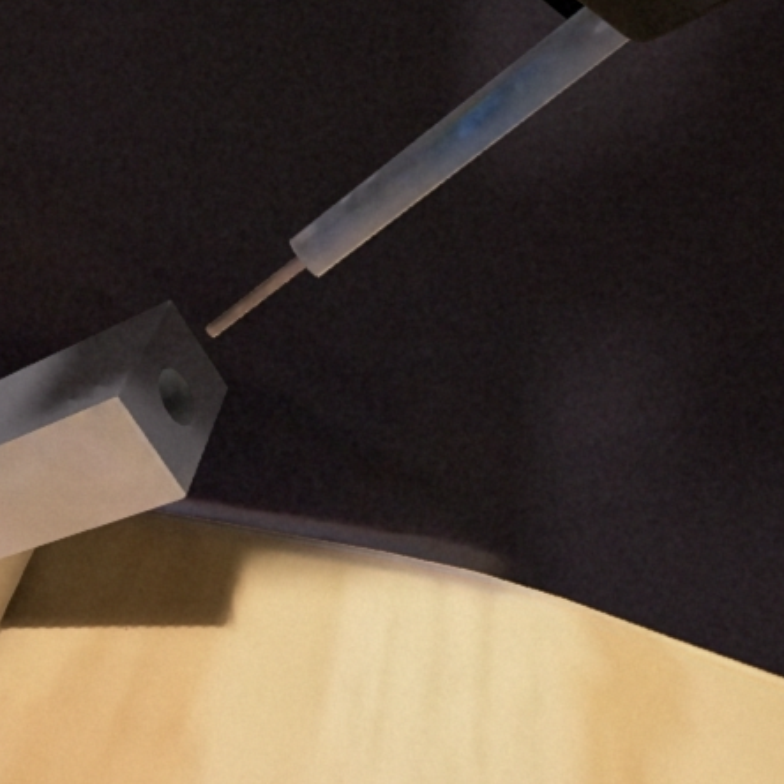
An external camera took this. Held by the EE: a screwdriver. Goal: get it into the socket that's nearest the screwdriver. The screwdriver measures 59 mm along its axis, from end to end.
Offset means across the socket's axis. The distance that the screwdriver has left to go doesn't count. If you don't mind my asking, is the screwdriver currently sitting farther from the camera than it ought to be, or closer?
closer

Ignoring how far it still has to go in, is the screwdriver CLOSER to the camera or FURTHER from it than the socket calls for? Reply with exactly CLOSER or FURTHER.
CLOSER

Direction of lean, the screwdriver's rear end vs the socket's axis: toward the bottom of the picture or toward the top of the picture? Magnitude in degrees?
Up, 14 degrees

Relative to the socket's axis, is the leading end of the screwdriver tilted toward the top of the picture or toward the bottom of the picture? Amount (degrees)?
Down, 14 degrees

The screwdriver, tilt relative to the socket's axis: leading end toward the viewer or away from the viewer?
Toward

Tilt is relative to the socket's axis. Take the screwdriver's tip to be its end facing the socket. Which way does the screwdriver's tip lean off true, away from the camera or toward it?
Toward
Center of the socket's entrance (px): (177, 396)
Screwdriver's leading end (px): (209, 332)
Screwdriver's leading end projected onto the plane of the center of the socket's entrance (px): (146, 359)
